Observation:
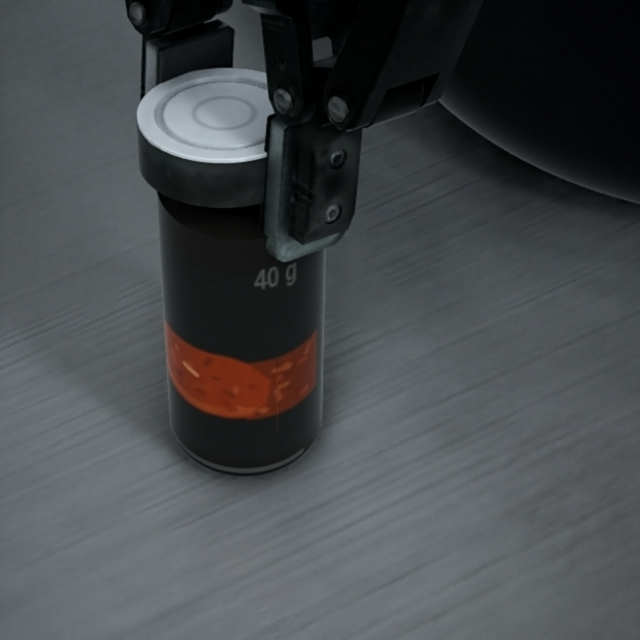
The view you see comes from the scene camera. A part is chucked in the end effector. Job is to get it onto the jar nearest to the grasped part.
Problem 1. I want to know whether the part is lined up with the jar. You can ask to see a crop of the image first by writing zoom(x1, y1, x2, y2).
zoom(0, 40, 380, 420)
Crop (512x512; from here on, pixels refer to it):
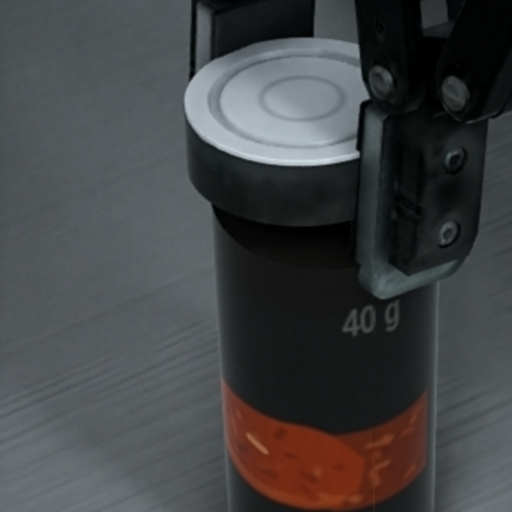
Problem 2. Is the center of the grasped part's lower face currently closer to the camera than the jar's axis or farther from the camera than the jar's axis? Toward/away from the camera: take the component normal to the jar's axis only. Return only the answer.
Farther
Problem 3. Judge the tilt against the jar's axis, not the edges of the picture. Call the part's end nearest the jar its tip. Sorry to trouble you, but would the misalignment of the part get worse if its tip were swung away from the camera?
No
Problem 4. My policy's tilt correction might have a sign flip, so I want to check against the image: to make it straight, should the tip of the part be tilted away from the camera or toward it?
The tip should be tilted away from the camera.
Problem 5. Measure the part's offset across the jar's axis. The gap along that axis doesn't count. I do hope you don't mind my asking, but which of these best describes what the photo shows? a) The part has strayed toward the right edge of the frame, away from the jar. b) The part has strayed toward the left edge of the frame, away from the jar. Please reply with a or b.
b
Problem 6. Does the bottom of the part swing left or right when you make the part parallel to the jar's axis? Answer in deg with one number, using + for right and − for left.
1
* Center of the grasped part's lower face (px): (303, 161)
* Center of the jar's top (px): (325, 186)
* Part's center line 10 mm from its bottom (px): (302, 112)
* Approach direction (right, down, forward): [-0.01, 0.68, 0.73]
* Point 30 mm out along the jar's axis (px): (322, 55)
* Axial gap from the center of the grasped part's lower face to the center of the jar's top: 4 mm
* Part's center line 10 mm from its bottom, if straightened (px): (302, 118)
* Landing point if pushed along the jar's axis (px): (303, 176)
